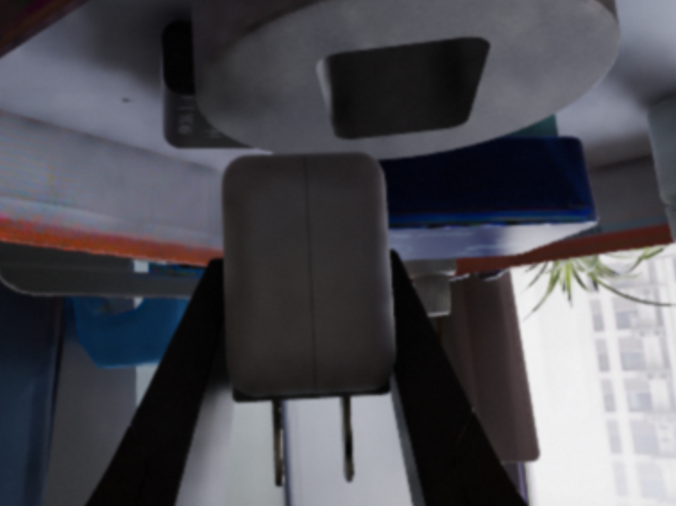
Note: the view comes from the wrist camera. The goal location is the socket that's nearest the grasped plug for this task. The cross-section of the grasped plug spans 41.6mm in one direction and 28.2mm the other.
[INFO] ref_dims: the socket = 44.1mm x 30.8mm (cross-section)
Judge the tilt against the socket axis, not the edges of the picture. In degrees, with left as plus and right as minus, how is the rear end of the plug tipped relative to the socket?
+2°
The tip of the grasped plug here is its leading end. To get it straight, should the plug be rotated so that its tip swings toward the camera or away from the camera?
Away from the camera
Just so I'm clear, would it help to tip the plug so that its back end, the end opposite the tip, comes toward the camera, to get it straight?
Yes
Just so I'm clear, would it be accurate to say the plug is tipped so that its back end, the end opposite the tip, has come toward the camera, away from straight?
No
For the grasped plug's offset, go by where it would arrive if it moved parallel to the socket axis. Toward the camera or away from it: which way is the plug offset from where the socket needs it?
Toward
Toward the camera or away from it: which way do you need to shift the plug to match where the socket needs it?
Away
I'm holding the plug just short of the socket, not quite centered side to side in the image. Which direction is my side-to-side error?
Leftward.
